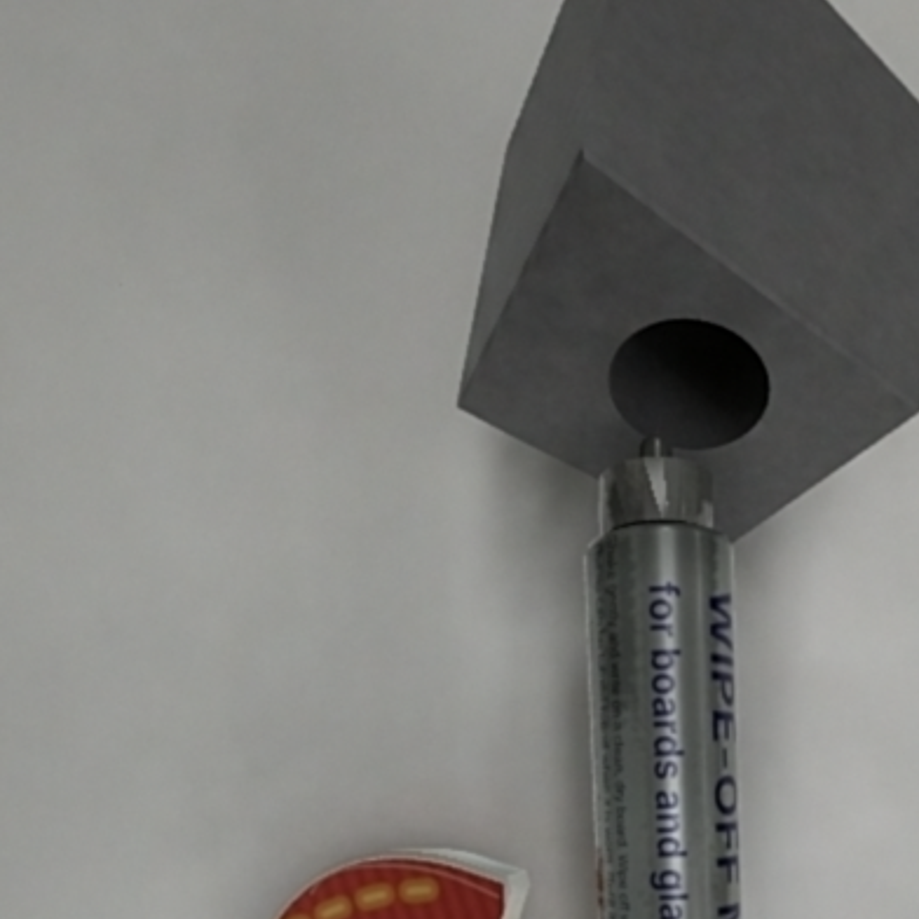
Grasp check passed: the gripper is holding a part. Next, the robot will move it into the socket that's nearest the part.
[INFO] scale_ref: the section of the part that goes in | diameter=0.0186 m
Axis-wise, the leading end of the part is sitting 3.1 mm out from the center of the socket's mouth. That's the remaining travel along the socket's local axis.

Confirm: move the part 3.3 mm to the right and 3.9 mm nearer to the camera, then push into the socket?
Not yet. Tilt the part's rear end 10° to the left and 13° nearer to the camera, pivoting on its leading end. Then make that move, and guide it straight in.
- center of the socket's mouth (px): (688, 391)
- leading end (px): (655, 434)
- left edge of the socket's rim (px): (608, 378)
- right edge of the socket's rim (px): (767, 404)
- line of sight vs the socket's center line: 48°
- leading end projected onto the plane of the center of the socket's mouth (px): (658, 412)
